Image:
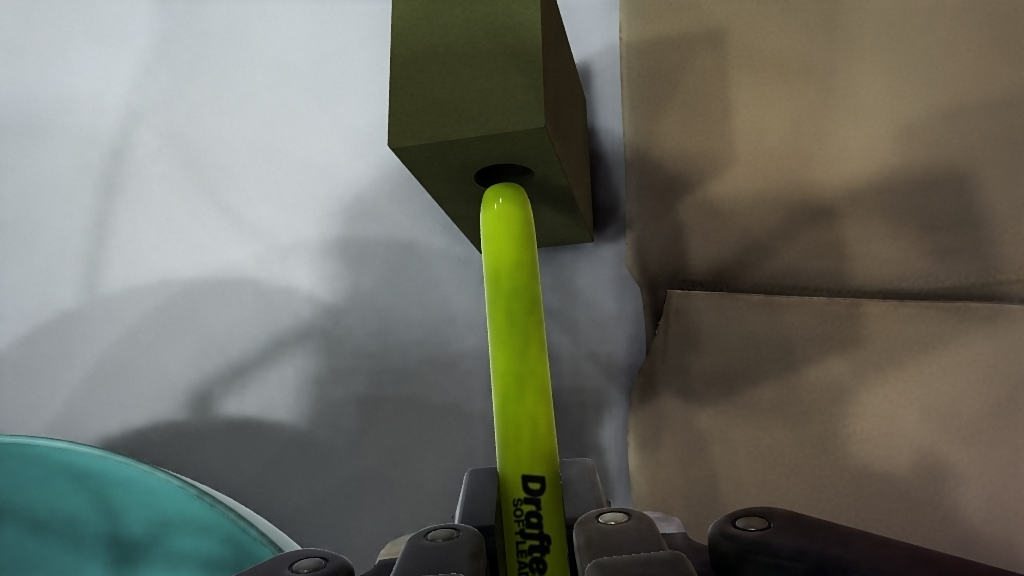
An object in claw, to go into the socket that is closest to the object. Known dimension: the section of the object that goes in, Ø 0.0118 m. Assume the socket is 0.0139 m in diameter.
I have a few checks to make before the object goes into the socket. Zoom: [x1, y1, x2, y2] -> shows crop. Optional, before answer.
[390, 70, 650, 330]
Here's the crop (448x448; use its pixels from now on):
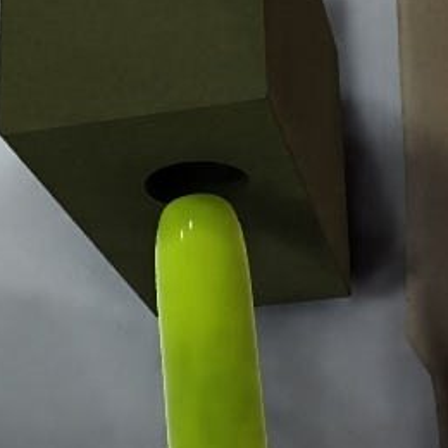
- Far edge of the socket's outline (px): (198, 208)
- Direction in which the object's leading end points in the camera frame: [-0.09, -0.95, 0.31]
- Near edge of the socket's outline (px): (197, 161)
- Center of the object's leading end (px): (196, 205)
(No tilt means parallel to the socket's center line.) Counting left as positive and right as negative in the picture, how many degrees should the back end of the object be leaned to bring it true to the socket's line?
4°
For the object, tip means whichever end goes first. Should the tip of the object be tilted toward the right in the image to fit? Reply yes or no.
yes
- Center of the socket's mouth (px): (198, 185)
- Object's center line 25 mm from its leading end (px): (213, 392)
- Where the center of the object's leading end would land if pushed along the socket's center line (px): (195, 175)
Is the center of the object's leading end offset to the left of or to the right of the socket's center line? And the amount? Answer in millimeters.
0 mm
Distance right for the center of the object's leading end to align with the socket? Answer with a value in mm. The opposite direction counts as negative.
0
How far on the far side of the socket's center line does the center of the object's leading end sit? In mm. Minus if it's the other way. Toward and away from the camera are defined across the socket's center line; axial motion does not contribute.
-3
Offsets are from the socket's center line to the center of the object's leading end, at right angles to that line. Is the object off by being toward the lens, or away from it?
Toward the lens, 3 mm.
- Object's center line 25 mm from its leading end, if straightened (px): (200, 394)
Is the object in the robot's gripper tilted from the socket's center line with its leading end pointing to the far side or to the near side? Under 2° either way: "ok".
ok
